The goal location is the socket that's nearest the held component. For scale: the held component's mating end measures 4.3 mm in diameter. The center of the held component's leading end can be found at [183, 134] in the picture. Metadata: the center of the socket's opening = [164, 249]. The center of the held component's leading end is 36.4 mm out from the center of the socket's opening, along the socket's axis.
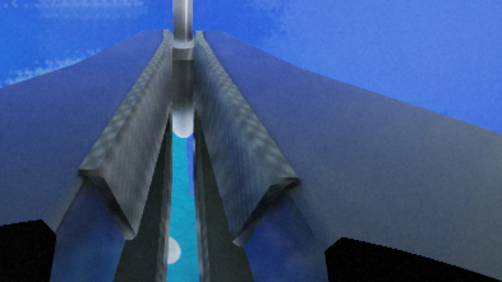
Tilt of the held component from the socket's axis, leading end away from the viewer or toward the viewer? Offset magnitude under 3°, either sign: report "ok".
ok
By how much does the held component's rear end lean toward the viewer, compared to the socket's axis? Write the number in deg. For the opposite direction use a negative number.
0
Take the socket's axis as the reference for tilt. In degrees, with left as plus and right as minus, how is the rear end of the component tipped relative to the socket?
+9°
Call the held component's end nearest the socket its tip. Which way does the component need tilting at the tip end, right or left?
Left
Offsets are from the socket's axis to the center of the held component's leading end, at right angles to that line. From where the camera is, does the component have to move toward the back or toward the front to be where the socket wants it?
back
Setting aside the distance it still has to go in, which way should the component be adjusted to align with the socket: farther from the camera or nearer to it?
Farther
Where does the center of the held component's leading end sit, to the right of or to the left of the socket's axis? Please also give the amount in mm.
1 mm left
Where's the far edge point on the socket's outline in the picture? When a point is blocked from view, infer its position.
[166, 236]
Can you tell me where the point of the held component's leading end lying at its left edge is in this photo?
[172, 133]
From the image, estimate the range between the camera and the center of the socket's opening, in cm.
11.5 cm
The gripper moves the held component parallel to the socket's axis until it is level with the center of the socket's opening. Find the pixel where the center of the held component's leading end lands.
[159, 261]
